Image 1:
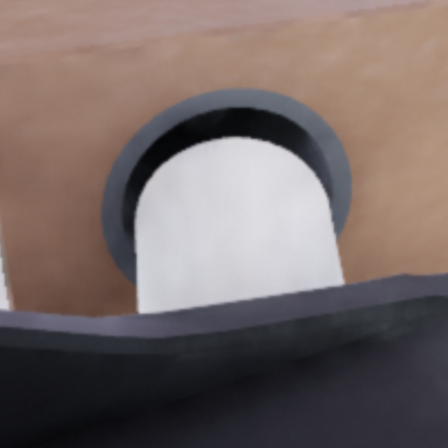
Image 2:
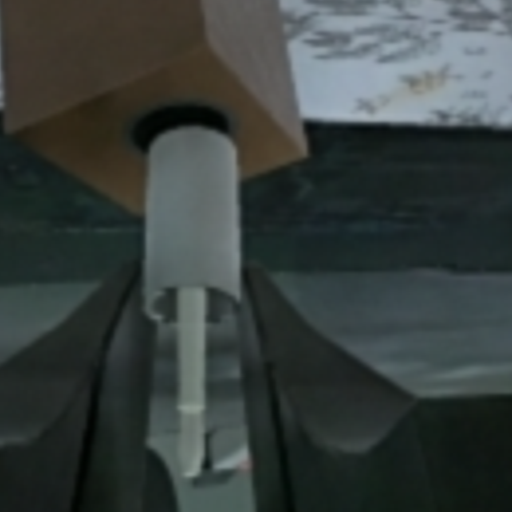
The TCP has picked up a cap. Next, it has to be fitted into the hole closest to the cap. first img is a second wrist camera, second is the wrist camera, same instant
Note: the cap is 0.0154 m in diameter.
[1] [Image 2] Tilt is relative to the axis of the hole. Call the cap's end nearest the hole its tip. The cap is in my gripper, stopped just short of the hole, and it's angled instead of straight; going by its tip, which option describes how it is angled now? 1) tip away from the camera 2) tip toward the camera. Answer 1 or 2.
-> 1
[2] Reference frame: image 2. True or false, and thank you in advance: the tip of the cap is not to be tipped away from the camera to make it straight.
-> True
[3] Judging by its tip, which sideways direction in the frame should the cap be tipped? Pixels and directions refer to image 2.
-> Left
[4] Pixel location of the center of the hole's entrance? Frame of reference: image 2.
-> (180, 132)
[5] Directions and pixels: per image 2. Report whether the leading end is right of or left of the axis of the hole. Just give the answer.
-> right
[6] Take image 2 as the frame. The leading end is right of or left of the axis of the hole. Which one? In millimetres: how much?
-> right, 1.7 mm
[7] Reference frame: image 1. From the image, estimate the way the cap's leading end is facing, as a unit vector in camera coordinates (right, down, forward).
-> [-0.13, -0.64, 0.76]
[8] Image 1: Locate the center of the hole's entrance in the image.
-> (229, 204)
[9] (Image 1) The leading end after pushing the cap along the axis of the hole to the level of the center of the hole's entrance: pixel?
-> (218, 183)
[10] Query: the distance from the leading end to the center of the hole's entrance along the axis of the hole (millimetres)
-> 5.3 mm
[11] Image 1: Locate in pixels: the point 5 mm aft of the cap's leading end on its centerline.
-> (236, 251)
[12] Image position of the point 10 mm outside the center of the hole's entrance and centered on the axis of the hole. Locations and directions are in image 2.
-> (187, 181)
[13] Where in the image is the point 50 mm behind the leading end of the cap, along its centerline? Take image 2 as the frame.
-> (191, 425)
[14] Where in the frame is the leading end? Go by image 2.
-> (192, 152)
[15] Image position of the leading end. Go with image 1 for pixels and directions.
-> (232, 215)
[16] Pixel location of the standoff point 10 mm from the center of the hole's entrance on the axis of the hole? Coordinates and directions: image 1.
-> (257, 268)
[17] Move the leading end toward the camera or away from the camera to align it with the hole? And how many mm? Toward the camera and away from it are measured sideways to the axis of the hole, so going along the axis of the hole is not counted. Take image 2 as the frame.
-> away, 1.6 mm
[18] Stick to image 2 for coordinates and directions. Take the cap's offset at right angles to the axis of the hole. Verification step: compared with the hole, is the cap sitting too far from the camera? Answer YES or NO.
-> NO
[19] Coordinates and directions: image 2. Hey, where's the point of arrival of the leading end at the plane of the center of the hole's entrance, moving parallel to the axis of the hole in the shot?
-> (189, 126)
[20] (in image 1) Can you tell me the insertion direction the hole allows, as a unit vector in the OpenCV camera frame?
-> [-0.29, -0.57, 0.77]
